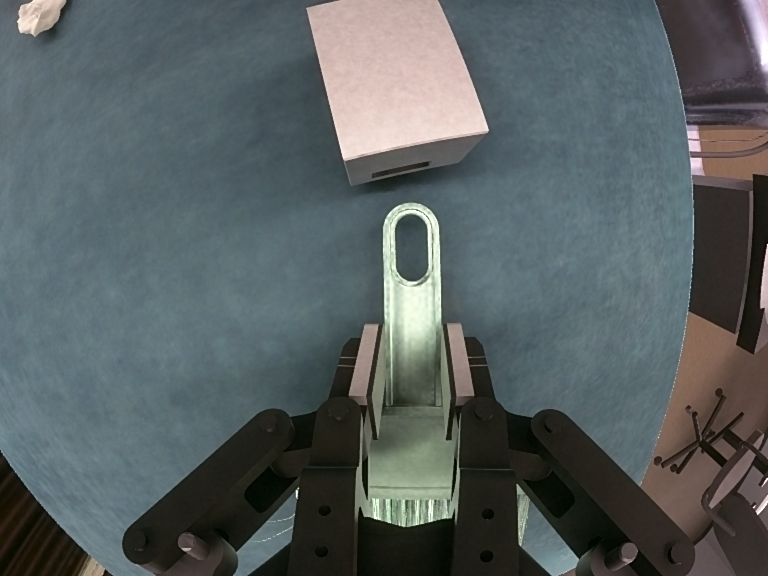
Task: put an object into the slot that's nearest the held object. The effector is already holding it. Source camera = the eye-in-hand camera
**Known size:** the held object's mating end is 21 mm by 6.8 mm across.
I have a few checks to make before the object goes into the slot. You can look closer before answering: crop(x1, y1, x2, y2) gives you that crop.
crop(250, 90, 540, 380)
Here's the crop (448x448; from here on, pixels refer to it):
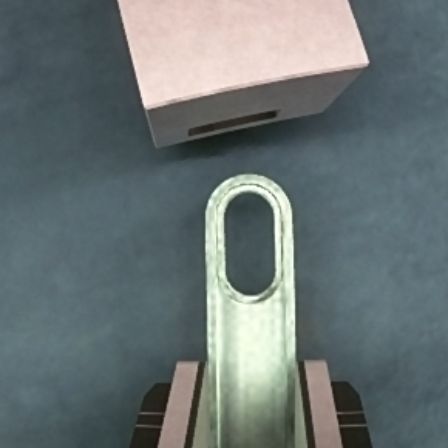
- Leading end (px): (247, 175)
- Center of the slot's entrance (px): (234, 122)
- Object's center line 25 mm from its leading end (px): (250, 279)
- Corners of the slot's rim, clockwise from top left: (188, 128), (282, 108), (276, 117), (187, 136)
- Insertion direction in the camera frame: [-0.24, -0.96, -0.10]
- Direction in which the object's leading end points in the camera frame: [-0.03, -0.99, -0.12]
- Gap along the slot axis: 1.26 cm
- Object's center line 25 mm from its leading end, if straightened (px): (272, 276)
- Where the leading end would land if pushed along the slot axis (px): (234, 125)
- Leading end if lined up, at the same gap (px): (247, 173)
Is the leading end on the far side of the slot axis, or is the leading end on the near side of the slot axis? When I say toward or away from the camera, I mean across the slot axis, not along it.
Far side
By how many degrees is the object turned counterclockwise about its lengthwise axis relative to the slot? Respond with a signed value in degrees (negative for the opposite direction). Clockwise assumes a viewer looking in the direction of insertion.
8.0
